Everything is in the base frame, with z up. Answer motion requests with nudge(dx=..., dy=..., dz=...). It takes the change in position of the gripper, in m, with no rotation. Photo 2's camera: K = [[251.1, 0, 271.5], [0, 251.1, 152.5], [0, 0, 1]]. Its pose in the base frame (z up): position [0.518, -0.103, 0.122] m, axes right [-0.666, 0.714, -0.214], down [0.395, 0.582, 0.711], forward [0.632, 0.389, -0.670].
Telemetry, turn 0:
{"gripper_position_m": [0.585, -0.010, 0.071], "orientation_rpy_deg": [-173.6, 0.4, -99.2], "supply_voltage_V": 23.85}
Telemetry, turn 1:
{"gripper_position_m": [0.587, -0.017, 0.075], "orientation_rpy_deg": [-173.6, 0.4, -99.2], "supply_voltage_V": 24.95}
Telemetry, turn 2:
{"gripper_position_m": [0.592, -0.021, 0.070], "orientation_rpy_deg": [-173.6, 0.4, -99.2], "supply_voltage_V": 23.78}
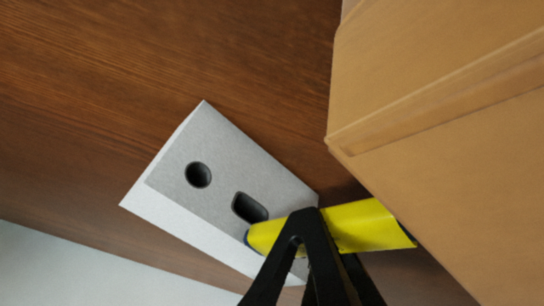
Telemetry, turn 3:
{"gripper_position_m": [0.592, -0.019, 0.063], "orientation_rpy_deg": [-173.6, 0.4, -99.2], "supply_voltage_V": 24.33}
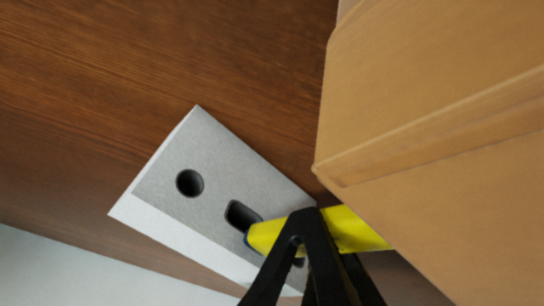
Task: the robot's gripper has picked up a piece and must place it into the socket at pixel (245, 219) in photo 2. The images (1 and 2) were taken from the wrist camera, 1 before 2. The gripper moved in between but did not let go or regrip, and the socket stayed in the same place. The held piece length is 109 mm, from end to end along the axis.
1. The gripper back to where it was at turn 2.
nudge(dx=0.000, dy=-0.002, dz=0.007)

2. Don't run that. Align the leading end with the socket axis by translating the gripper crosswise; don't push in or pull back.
nudge(dx=0.000, dy=-0.007, dz=-0.012)

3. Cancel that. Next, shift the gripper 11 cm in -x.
nudge(dx=-0.110, dy=0.000, dz=0.000)
